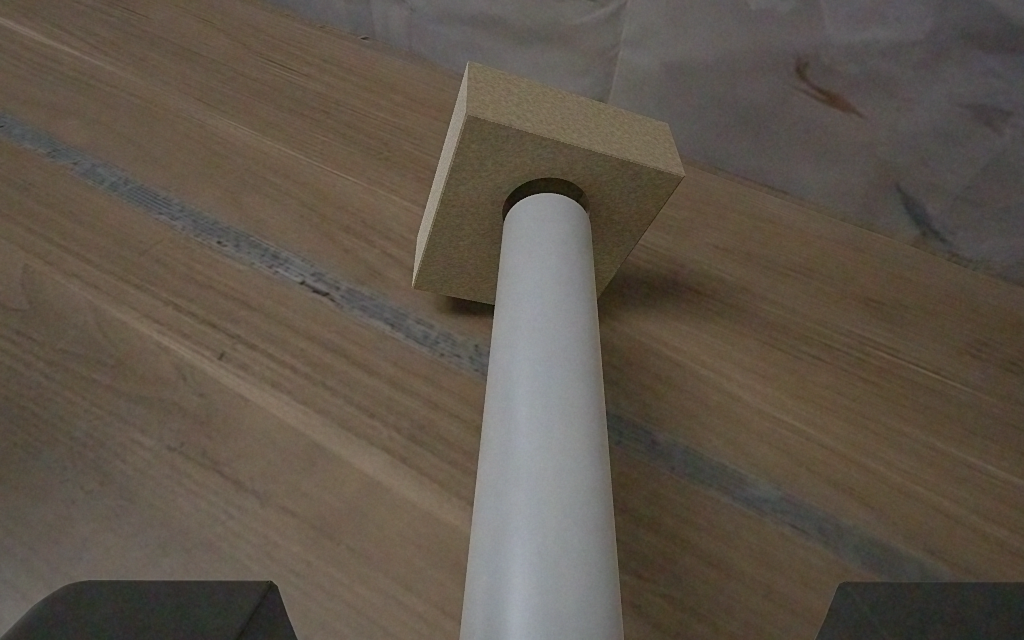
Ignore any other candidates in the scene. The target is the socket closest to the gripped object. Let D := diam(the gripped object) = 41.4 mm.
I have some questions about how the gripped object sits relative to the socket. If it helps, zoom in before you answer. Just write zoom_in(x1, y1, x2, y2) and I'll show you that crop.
zoom_in(290, 110, 690, 510)
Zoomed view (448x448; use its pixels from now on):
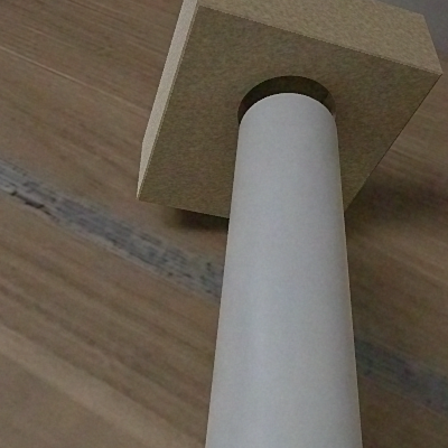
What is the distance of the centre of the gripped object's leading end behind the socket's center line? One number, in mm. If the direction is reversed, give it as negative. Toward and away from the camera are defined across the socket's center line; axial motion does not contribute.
-0.3
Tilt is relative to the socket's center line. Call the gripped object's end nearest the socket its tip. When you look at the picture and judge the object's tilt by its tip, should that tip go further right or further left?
The tip should go further left.
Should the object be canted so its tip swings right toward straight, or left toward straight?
Left
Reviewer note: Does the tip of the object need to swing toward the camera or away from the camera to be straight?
The tip needs to swing 8° toward the camera.
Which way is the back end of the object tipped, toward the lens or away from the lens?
Toward the lens
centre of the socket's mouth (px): [286, 115]
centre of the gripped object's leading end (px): [287, 133]
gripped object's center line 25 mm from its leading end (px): [287, 170]
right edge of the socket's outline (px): [336, 110]
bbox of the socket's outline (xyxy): [237, 75, 336, 151]
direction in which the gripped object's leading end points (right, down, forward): [0.05, -0.71, 0.71]
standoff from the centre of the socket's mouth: 11.3 mm
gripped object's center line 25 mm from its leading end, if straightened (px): [291, 176]
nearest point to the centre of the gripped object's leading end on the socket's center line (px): [288, 133]
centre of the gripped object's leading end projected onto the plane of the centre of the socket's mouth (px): [286, 115]
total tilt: 8°
